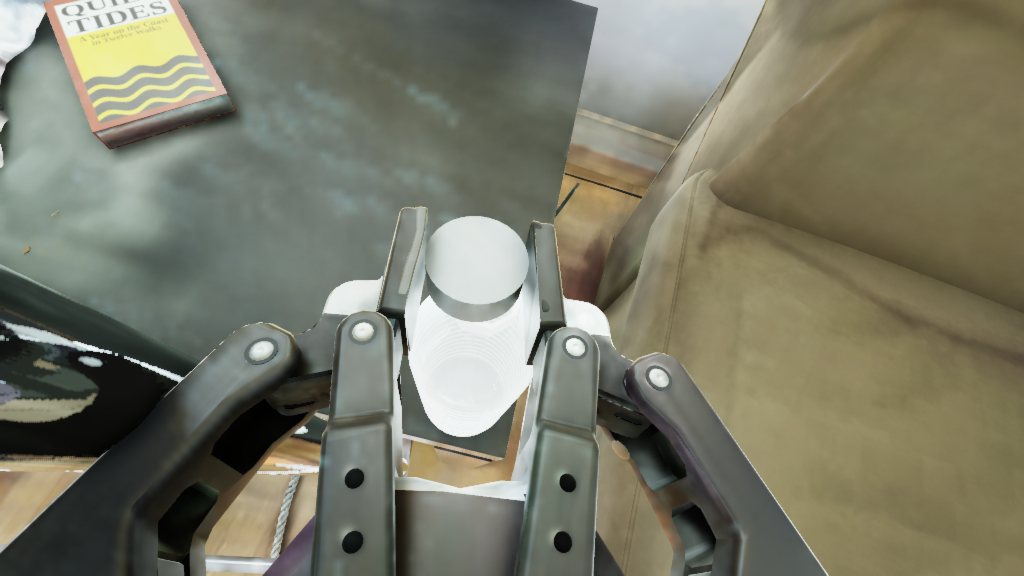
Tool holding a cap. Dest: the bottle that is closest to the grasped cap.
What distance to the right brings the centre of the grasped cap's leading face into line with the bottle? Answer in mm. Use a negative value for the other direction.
4.4
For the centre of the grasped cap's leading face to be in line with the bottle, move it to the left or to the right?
Right
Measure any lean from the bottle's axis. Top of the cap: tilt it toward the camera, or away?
Toward
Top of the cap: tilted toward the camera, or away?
Away
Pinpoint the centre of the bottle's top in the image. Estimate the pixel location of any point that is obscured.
(486, 293)
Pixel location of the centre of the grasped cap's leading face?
(474, 278)
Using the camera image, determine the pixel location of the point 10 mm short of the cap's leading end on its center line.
(477, 261)
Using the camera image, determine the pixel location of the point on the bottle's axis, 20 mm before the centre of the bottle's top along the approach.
(492, 265)
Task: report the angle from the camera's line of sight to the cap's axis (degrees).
30
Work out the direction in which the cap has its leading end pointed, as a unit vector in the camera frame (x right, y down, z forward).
[-0.14, 0.47, 0.87]
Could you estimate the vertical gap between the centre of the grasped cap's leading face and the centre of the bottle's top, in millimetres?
9.4
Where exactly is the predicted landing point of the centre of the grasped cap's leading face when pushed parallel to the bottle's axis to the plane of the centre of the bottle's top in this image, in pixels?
(473, 290)
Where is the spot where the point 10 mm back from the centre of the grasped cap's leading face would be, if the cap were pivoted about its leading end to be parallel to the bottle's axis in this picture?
(476, 263)
